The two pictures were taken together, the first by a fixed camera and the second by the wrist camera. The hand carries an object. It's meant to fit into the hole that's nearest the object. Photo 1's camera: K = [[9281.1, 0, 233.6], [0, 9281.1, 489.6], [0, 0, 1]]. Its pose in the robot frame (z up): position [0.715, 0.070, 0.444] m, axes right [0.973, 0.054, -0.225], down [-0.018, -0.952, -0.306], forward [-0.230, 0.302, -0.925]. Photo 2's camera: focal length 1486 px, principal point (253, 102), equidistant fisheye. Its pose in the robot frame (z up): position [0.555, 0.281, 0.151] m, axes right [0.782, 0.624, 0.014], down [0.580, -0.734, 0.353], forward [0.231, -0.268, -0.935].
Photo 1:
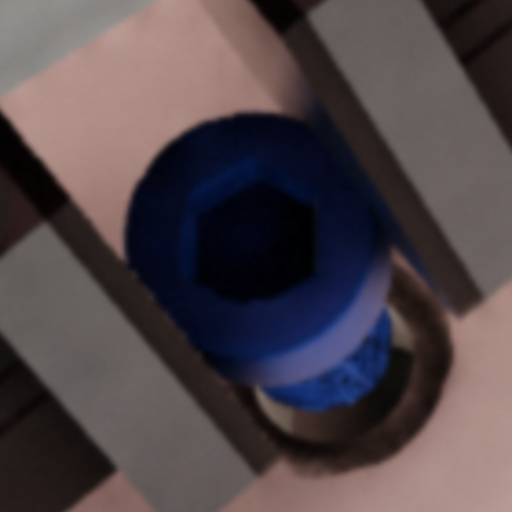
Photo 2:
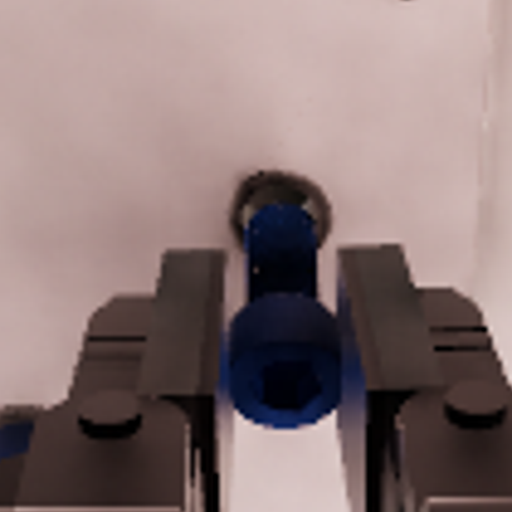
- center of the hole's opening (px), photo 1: (332, 363)
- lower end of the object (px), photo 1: (315, 337)
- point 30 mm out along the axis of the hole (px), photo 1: (203, 172)
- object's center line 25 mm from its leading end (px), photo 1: (256, 246)
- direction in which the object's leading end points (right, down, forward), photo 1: [0.13, 0.17, 0.98]
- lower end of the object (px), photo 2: (280, 228)
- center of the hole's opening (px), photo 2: (279, 218)
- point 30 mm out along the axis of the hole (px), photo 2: (287, 342)
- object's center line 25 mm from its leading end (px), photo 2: (285, 367)
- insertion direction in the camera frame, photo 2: [-0.01, -0.35, 0.94]
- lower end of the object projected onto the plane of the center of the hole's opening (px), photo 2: (279, 215)
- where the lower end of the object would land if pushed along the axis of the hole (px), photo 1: (329, 358)

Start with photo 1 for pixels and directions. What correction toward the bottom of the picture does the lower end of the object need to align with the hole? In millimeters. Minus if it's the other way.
0.3

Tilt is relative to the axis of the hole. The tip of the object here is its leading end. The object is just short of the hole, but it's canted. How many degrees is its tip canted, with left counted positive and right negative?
+6°

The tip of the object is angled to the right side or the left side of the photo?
It is angled to the left side.

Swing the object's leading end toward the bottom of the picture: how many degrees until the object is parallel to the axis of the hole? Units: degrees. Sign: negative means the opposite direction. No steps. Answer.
9

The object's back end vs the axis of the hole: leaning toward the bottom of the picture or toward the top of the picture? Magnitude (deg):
down, 9°
